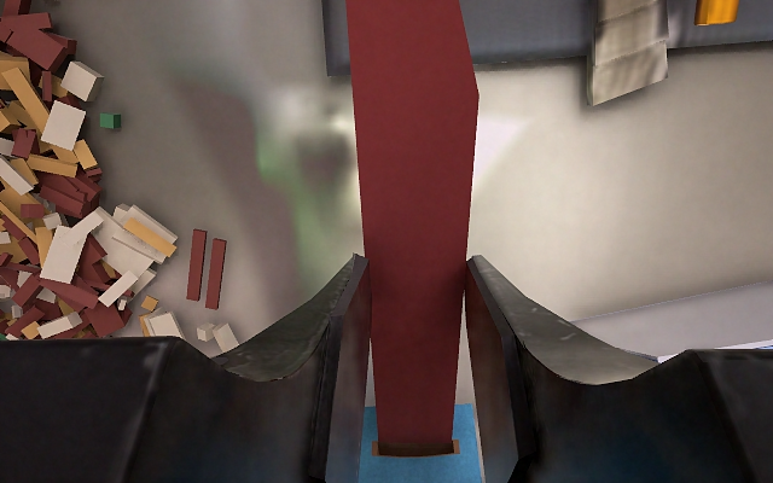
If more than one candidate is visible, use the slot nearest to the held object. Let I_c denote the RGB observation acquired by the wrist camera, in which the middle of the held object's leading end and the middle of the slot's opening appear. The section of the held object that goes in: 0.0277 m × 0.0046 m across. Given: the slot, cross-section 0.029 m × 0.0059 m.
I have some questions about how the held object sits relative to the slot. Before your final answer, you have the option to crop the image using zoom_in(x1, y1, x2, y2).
zoom_in(210, 160, 520, 470)
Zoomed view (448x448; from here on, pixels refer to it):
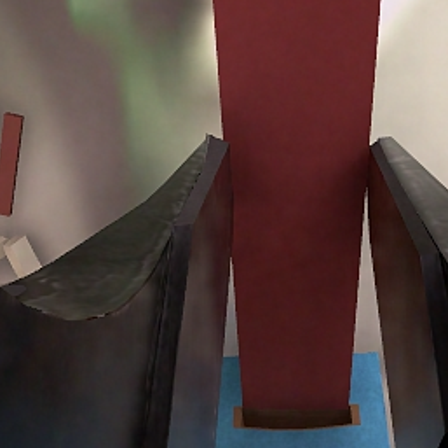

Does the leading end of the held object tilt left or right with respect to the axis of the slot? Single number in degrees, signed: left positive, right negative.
1

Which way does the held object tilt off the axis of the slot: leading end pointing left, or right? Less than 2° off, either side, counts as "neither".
neither

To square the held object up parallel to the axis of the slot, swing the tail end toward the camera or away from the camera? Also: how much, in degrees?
7° toward

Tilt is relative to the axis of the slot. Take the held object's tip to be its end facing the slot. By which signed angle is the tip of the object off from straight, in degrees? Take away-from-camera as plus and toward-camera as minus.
-7°

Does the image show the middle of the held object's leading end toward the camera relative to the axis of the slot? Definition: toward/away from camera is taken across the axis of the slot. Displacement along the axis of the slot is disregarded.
no

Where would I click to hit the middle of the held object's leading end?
[295, 402]

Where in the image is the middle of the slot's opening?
[296, 417]

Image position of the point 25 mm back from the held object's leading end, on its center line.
[294, 341]

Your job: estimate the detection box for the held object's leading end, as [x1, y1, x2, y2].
[242, 395, 348, 409]

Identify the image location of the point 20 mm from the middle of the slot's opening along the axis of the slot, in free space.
[294, 380]

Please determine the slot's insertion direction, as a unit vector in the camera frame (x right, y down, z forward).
[0.06, 0.73, 0.68]

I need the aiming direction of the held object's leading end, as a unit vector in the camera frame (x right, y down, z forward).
[0.04, 0.81, 0.59]

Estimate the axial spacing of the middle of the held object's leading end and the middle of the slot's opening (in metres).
0.0042

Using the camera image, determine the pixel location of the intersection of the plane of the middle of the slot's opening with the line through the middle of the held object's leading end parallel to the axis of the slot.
[295, 410]

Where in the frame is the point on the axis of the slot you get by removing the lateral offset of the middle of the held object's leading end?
[295, 410]
